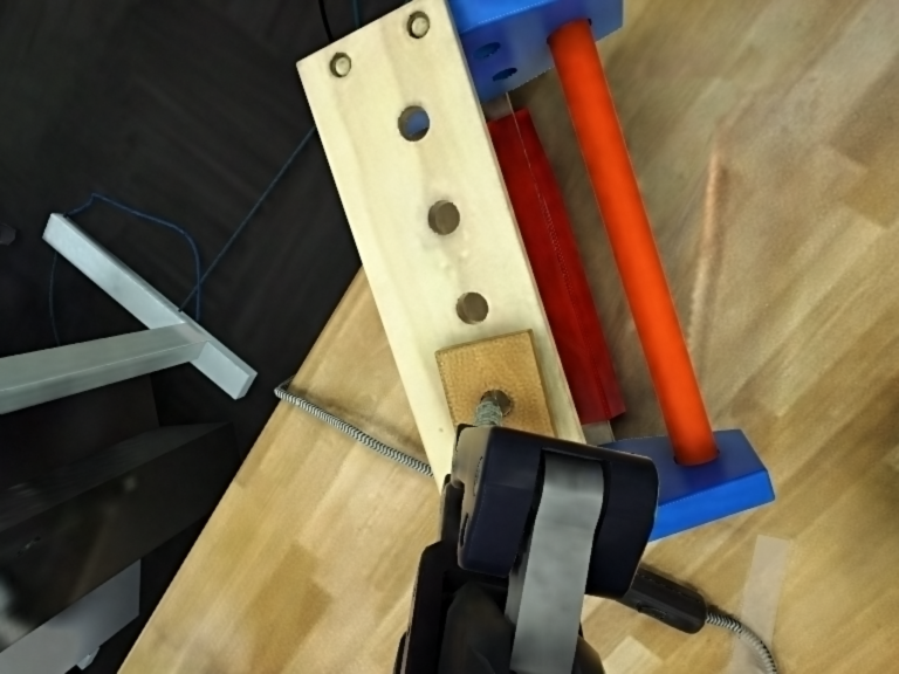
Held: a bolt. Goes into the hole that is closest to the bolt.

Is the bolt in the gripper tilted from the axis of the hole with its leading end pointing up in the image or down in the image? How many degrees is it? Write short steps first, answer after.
Leading end at (489, 403)
10 mm back along its center line: (488, 416)
If it were straight, that would be at (484, 411)
The difference has a component of 5.5 px down in the image
At about 2.43 px/mm, that's 5.5 / 2.43 = 2.3 mm
Its rear end leans asin(2.3 / 10) = 13° that way, so its leading end points up in the image
=> Up, 13 degrees

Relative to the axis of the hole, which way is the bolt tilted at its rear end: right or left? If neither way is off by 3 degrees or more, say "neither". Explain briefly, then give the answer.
Leading end at (489, 403)
10 mm back along its center line: (488, 416)
If it were straight, that would be at (484, 411)
The difference has a component of 4.1 px right
At about 2.48 px/mm, that's 4.1 / 2.48 = 1.7 mm
Its rear end leans asin(1.7 / 10) = 10° that way, so its leading end points left
=> Right

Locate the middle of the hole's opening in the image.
(495, 404)

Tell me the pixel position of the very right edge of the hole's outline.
(510, 405)

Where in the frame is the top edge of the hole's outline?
(495, 390)

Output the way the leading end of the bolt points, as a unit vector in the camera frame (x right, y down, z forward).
[0.13, -0.39, 0.91]

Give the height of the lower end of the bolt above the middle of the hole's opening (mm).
2.4 mm

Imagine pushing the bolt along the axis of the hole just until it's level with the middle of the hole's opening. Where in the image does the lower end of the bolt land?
(491, 402)
